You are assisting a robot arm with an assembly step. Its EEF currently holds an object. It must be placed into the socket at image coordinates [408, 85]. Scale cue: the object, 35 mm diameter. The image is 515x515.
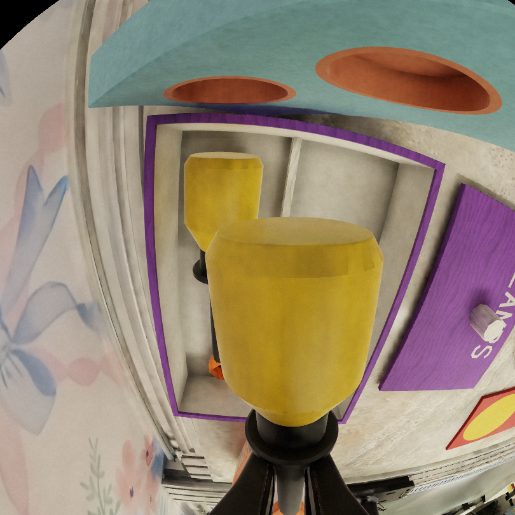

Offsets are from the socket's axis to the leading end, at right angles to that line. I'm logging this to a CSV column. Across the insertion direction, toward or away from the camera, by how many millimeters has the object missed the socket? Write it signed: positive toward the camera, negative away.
16
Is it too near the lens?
Yes
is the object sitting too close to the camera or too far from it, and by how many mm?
too close to the camera, 16 mm
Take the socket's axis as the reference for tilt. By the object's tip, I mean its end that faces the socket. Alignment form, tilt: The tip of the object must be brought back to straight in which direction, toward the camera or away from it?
The tip must be brought back 3.1° toward the camera.
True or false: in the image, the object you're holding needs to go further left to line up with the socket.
False
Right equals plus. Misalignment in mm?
-20 mm
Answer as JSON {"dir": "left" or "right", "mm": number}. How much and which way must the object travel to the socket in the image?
{"dir": "right", "mm": 20}
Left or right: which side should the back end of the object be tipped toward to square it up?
Left
